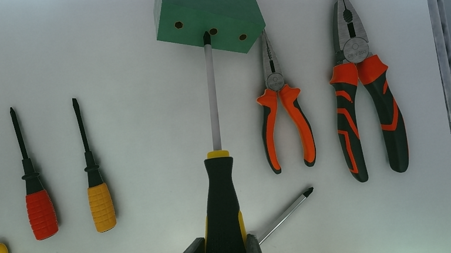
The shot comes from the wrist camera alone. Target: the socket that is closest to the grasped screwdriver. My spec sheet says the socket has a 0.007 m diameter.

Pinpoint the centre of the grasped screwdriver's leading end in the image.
(206, 31)
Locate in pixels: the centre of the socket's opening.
(213, 31)
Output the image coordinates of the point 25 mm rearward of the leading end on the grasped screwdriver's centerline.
(208, 57)
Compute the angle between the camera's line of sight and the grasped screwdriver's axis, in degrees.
50.5°
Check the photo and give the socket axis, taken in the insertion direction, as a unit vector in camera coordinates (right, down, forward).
[-0.21, -0.91, 0.35]
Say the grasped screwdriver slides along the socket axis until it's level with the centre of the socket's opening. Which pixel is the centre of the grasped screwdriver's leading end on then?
(206, 31)
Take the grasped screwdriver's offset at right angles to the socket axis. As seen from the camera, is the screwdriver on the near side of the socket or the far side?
near
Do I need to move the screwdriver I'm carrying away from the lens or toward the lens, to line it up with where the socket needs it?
I need to move it away from the lens.
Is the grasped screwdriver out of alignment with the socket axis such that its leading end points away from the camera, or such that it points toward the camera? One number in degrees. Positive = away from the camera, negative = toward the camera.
-6.6
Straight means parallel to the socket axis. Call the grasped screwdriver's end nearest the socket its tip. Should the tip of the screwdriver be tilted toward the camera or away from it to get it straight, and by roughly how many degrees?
Away from the camera, 6.6°
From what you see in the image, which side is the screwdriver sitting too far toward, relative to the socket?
The left
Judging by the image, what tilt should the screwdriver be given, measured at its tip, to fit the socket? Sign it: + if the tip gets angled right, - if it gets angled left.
-7.1°
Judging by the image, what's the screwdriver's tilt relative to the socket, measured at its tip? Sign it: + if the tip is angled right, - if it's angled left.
7.1°
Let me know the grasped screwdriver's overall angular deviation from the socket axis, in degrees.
9.7°
